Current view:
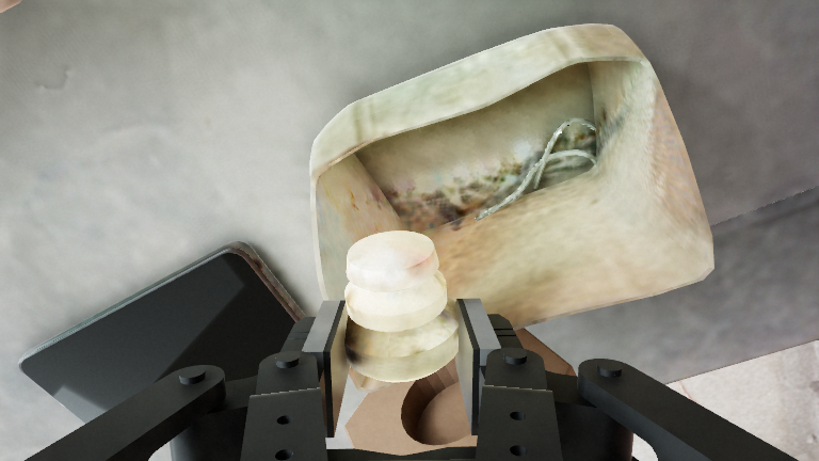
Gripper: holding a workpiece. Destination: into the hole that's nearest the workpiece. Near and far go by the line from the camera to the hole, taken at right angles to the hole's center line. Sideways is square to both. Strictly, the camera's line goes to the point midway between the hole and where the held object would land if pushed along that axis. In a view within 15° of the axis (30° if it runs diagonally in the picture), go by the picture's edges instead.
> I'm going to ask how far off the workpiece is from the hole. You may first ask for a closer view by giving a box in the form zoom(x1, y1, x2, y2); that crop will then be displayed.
zoom(290, 31, 720, 461)
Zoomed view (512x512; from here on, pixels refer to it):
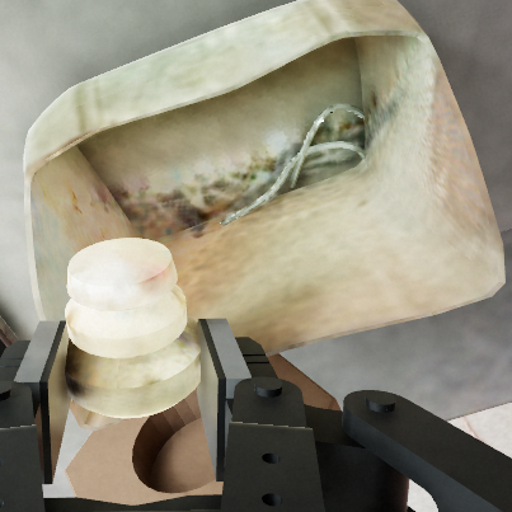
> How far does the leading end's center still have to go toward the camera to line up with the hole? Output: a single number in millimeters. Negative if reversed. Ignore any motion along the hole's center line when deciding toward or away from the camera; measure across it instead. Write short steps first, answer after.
Leading end at (134, 381), hole at (189, 436)
Gap along the axis ≈ 44.8 mm
Pushed straight in, it lands at (205, 489)
Its miss has a component of 52.7 px toward the camera
Scale that way ≈ 2.48 px/mm
Offset = 52.7 / 2.48 = 21.2 mm
Answer: -21.2
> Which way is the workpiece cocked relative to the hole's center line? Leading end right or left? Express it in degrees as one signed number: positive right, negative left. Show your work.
Leading end at (134, 381)
30 mm back along its center line: (121, 278)
If it were straight, that would be at (77, 293)
The difference has a component of 45.4 px right
At about 4.3 px/mm, that's 45.4 / 4.3 = 10.6 mm
Its rear end leans asin(10.6 / 30) = 21° that way, so its leading end points left
Answer: -21
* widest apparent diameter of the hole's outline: 130 px
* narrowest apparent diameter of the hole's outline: 91 px
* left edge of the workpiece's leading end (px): (76, 399)
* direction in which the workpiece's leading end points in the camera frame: [0.10, 0.90, 0.42]
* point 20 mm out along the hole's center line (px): (162, 393)
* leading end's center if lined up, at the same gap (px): (125, 333)
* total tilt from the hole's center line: 21°
